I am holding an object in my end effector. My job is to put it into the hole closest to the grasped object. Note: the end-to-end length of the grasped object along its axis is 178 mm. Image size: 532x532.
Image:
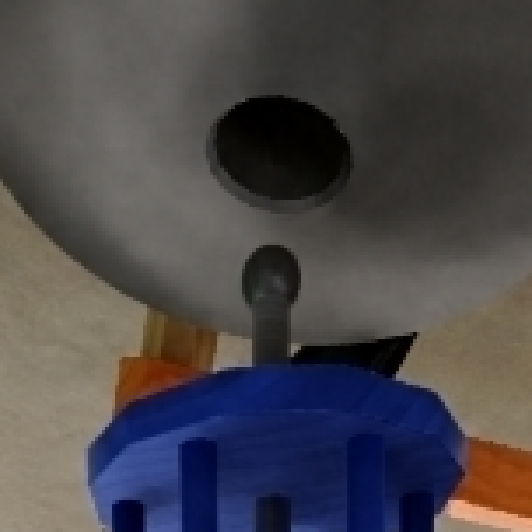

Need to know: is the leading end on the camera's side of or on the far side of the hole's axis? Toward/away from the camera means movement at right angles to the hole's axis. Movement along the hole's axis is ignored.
Far side
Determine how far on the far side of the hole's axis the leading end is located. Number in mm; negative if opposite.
4.1
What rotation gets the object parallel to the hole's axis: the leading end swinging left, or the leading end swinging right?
Right
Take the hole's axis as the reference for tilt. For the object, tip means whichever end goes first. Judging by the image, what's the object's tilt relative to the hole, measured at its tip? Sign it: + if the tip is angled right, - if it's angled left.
-10°
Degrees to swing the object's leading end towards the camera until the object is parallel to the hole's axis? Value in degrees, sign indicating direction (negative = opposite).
0
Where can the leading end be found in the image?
(270, 249)
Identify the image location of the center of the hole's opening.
(278, 158)
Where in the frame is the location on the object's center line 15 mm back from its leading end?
(271, 369)
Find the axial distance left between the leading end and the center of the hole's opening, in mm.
8.2
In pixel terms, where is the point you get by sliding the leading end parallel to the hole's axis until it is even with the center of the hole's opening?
(280, 184)
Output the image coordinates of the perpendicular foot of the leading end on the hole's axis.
(267, 226)
